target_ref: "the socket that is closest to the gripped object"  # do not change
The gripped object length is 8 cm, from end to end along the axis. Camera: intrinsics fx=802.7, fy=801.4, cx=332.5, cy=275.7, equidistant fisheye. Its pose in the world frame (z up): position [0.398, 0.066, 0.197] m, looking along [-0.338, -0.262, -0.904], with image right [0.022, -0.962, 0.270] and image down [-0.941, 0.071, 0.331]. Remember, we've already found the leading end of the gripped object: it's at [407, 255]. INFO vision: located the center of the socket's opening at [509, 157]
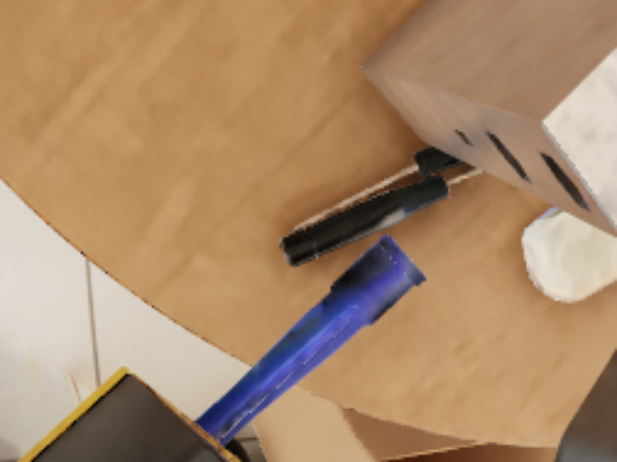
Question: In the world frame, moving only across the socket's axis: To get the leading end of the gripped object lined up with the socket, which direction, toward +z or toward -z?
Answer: -z

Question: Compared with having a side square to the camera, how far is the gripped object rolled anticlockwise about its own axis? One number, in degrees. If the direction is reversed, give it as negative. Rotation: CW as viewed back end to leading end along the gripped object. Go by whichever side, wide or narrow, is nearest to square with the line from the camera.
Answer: -28

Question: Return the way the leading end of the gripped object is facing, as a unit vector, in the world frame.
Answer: [0.66, -0.75, 0.00]

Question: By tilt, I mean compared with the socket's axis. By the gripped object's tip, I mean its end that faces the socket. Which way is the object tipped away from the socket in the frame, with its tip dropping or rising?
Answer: dropping

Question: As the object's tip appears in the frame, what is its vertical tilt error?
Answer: Tip tilted down

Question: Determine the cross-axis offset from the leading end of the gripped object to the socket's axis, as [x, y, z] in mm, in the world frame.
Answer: [-2.7, -2.5, -6.2]

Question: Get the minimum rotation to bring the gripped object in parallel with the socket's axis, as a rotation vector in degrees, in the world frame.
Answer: [0, 0, 2]

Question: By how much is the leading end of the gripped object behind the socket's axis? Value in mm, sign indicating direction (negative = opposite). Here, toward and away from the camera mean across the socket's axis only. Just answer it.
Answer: -7.2

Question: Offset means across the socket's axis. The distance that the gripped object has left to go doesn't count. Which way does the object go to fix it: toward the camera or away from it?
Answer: Away from the camera, 7.2 mm.
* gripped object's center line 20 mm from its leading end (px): [324, 331]
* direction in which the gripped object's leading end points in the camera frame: [0.74, -0.68, -0.03]
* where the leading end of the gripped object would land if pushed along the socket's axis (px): [514, 150]
